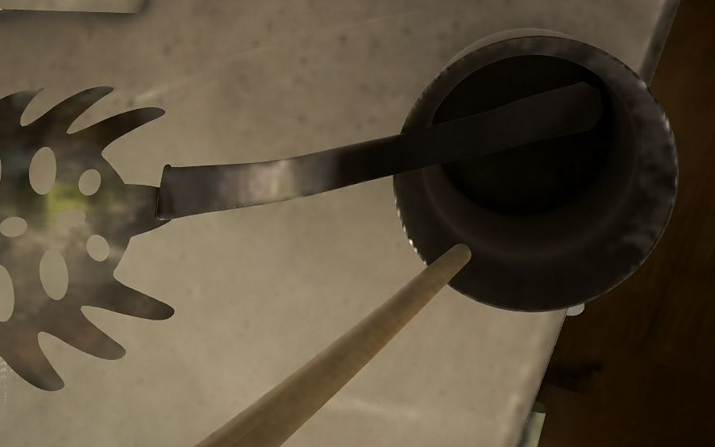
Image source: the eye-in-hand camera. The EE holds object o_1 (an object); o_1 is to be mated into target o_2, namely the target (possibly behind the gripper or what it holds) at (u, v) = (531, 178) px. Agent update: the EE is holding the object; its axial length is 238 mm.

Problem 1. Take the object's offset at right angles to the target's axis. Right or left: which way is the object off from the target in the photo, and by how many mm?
Left, 18.5 mm

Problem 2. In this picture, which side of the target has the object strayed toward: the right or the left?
It has strayed toward the left.

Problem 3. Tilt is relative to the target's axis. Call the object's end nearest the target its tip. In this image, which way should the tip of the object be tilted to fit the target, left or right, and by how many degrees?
Left, 5.8 degrees

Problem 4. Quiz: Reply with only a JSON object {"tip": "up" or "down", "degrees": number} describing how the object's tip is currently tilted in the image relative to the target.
{"tip": "down", "degrees": 5.6}

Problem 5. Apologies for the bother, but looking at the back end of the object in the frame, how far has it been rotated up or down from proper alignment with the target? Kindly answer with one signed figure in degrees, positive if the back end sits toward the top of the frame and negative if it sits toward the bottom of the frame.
+5.6°

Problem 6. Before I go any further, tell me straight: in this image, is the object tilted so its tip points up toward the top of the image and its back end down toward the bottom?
No

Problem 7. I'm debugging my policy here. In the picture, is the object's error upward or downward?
Downward

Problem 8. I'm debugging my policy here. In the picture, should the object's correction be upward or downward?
Upward
